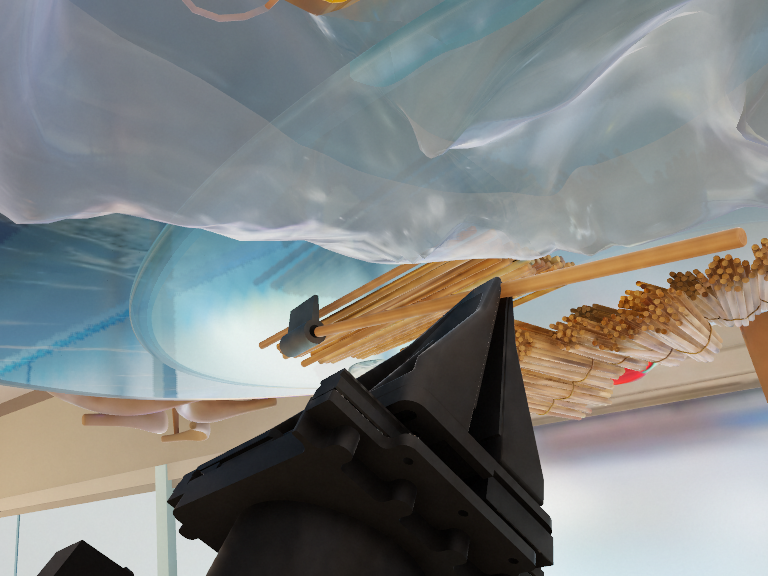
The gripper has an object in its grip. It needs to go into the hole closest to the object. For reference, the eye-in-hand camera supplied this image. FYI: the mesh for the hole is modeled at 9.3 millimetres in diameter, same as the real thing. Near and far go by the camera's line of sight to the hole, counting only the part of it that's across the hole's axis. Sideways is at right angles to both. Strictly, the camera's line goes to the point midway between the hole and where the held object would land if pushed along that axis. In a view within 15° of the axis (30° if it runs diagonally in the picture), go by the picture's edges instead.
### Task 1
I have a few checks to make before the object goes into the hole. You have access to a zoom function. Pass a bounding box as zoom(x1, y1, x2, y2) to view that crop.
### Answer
zoom(260, 290, 360, 390)
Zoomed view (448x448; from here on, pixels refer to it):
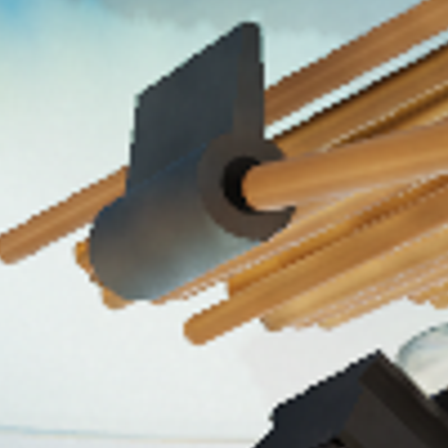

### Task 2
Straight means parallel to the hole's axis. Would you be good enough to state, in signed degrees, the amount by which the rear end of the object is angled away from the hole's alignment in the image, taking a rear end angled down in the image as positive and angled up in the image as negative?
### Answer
+7°

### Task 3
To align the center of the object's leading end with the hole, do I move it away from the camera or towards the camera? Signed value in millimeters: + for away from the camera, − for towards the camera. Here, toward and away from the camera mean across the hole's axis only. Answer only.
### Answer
3

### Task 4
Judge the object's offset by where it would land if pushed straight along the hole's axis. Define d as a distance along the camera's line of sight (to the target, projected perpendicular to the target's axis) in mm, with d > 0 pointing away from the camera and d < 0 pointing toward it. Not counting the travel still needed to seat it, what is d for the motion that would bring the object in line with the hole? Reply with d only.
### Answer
3

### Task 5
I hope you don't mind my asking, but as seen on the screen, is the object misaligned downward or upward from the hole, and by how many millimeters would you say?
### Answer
Downward, 2 mm

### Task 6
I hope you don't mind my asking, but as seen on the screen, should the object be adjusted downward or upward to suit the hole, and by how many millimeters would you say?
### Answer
Upward, 2 mm

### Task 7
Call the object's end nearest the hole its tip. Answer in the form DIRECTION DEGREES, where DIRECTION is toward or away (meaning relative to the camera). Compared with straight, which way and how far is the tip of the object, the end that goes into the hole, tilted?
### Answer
away 11
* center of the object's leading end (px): x=263, y=187
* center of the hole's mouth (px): x=248, y=184
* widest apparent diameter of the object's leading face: 47 px
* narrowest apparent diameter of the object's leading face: 43 px
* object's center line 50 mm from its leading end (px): x=414, y=153
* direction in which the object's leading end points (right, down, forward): [-0.51, 0.17, 0.84]
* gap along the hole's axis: 8 mm
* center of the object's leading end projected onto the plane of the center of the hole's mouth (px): x=239, y=201
